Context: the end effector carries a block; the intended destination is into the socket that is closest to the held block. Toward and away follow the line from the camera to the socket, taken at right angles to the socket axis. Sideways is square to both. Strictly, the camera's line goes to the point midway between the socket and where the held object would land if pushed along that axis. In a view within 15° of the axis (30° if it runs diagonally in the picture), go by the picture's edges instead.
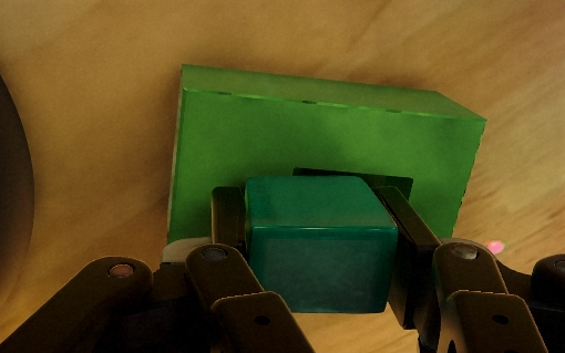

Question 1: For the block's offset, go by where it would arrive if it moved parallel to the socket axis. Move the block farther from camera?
Yes
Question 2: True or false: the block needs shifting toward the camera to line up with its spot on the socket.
False
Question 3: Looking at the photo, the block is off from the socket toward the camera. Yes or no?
Yes
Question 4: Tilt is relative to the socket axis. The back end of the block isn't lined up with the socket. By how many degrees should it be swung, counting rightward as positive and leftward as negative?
+3°
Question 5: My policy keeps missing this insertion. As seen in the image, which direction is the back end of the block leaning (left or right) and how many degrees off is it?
Left, 3 degrees
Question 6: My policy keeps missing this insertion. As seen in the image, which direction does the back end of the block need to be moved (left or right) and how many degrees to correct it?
Right, 3 degrees
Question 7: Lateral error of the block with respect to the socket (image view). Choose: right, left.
Left
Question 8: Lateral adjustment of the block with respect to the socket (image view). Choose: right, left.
Right
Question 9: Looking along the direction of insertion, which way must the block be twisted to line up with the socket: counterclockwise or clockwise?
clockwise
